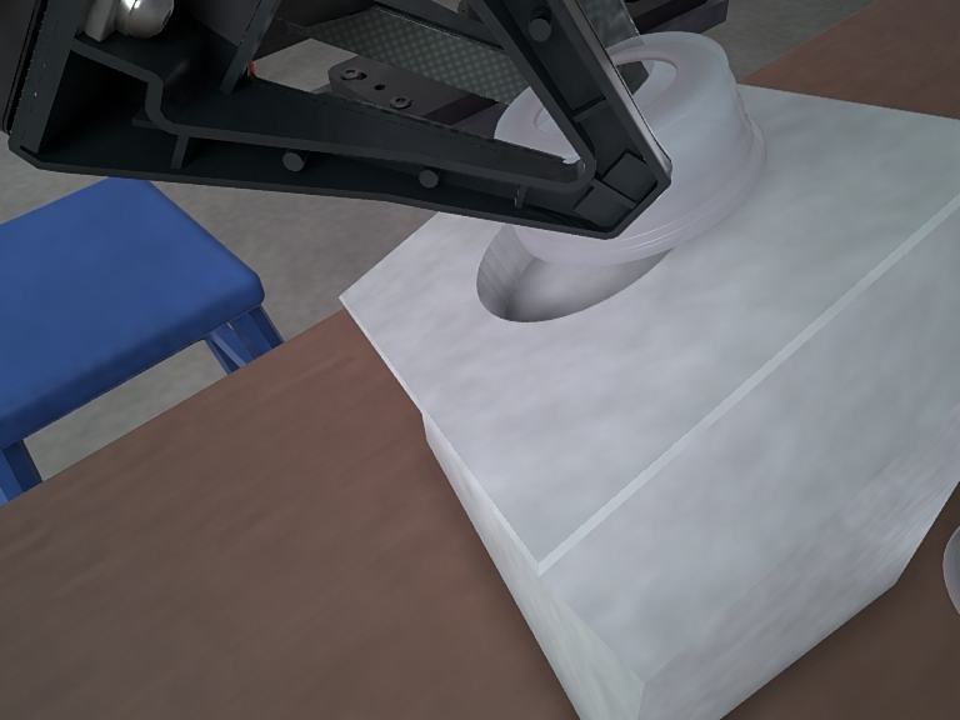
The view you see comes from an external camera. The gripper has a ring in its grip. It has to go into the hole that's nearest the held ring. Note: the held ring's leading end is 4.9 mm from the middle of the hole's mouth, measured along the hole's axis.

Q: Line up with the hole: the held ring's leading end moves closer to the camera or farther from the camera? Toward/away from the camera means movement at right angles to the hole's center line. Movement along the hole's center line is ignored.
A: farther
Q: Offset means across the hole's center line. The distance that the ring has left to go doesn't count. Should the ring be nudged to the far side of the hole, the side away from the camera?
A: Yes
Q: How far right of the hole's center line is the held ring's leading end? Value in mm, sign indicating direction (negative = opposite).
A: 11.7
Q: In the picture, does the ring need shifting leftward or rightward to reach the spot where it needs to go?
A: It needs shifting leftward.
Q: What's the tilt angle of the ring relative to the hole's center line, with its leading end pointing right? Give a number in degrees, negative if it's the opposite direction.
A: -8
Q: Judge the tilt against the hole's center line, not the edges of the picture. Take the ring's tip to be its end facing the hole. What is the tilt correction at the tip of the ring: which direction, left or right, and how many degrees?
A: Right, 8°
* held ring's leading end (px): (634, 186)
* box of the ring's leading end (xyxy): [516, 114, 767, 268]
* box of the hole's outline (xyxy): [477, 147, 702, 322]
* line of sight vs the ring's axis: 60°
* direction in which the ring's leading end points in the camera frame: [0.39, 0.70, 0.60]
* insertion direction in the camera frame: [0.53, 0.64, 0.56]
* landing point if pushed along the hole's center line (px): (645, 207)
